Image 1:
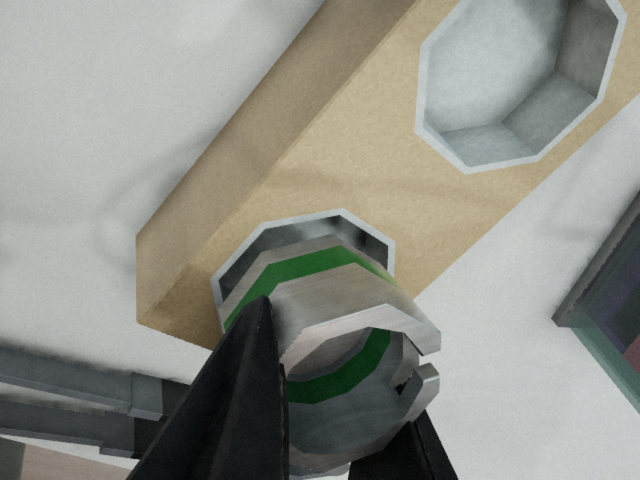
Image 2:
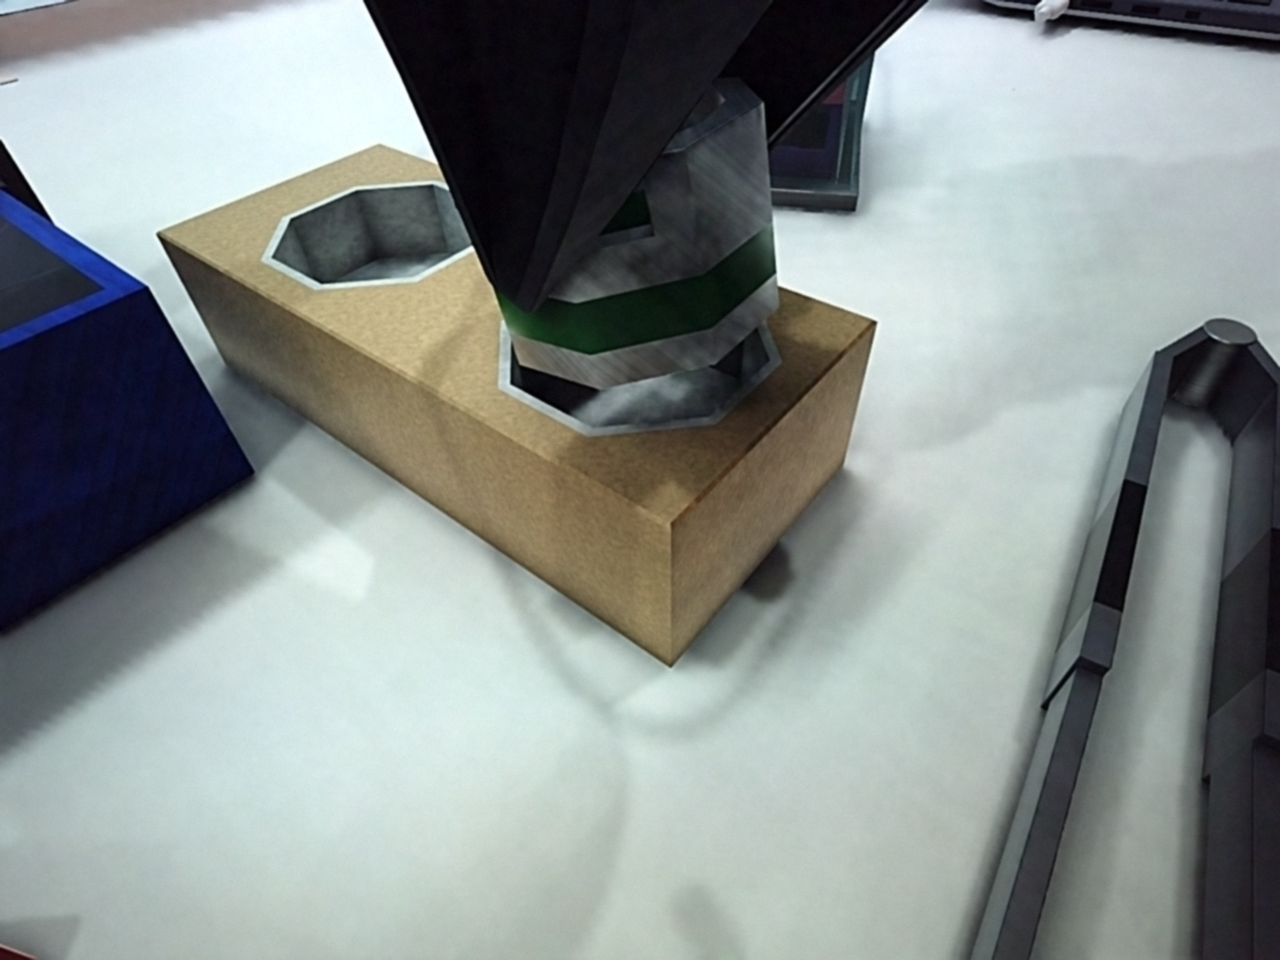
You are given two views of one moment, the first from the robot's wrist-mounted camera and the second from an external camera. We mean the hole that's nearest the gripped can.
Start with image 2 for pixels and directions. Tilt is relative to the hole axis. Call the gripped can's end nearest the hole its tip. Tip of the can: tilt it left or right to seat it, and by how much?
Left by 9°

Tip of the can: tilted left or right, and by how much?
Right by 9°

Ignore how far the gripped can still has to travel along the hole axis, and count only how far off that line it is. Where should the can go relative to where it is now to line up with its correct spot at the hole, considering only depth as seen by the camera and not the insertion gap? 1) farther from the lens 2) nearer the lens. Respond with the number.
1

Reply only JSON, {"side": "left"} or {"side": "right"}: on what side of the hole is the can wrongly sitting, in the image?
{"side": "right"}

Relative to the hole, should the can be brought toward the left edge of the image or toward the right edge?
It should be brought toward the left edge.

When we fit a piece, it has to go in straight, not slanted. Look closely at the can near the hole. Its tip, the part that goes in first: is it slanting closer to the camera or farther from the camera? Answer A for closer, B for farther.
A

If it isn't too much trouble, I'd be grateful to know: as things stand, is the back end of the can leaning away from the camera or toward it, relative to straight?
Away

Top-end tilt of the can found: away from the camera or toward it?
The top end is tilted 5° away from the camera.
